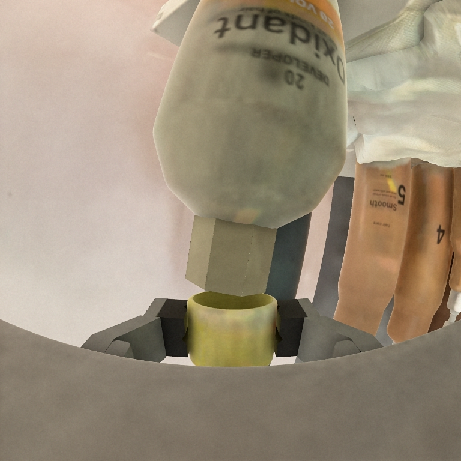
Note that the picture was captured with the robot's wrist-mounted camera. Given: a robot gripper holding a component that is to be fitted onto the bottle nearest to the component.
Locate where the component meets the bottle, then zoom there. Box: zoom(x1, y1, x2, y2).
zoom(140, 230, 310, 400)
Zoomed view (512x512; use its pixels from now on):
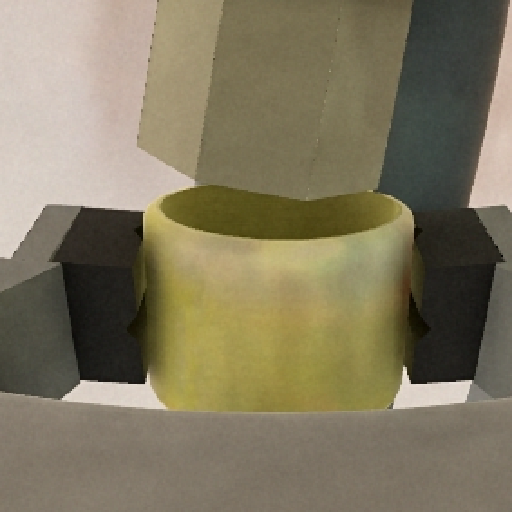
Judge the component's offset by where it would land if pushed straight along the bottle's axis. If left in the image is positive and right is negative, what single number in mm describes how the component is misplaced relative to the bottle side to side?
-3.2 mm
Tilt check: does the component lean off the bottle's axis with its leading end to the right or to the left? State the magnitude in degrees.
9 degrees left
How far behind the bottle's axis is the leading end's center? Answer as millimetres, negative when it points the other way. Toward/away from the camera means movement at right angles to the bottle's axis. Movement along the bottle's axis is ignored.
+5.6
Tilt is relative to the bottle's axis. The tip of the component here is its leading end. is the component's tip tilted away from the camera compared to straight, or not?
yes
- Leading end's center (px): (279, 205)
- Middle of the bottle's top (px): (260, 156)
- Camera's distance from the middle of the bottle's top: 7.9 cm
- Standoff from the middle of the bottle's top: 7.5 mm
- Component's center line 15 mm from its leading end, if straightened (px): (260, 308)
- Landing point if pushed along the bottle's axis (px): (289, 149)
